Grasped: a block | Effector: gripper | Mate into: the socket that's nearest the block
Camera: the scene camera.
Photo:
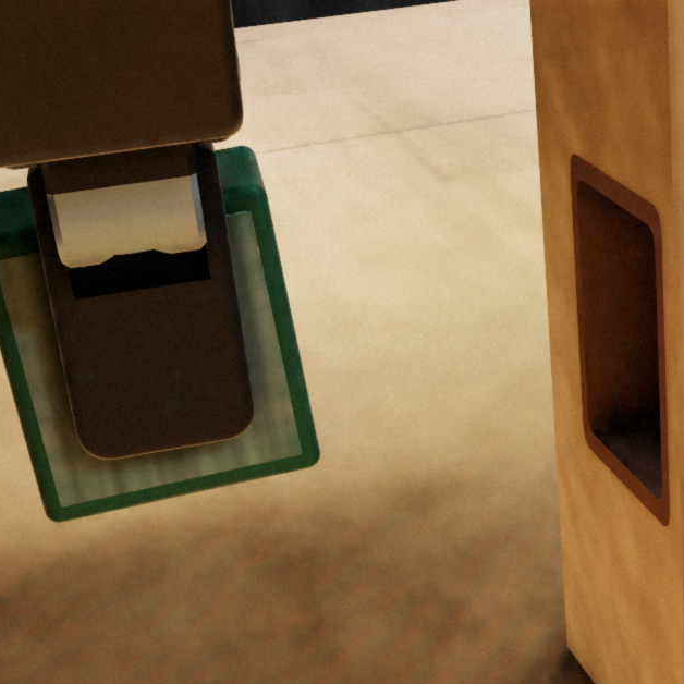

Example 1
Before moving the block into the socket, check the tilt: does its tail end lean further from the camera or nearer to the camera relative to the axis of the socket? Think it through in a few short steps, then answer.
If it were straight, the block would be seen about 80° from end-on
It's seen about 89° from end-on
Its tail end leans 89 - 80 = 9° further from the camera, so its leading end points nearer to the camera
Answer: Further
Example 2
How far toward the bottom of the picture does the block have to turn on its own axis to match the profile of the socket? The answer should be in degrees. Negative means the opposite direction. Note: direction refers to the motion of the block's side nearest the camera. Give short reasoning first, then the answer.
Across its leading end, its midline runs from (258, 161) to (314, 432)
Matched to the socket, that would run from (259, 163) to (314, 430)
So it's rolled about 3° toward the top of the picture
Answer: 3
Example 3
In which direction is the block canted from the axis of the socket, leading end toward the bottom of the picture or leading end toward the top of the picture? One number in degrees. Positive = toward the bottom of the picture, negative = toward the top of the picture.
-1
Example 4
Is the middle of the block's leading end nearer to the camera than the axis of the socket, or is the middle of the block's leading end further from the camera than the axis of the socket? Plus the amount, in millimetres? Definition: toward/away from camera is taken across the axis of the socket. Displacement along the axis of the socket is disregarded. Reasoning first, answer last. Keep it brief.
Leading end at (287, 301), socket at (618, 337)
Gap along the axis ≈ 45.2 mm
Pushed straight in, it lands at (598, 245)
Its miss has a component of 2.8 px further from the camera
Scale that way ≈ 2.47 px/mm
Offset = 2.8 / 2.47 = 1.1 mm
Answer: Further, 1.1 mm
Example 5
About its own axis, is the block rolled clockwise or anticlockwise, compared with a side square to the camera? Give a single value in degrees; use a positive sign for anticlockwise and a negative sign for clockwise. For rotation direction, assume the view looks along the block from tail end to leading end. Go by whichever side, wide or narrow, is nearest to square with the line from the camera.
-18
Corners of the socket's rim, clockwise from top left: (575, 176), (654, 229), (662, 504), (588, 428)
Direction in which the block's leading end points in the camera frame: [0.97, -0.21, 0.14]
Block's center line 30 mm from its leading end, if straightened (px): (59, 342)
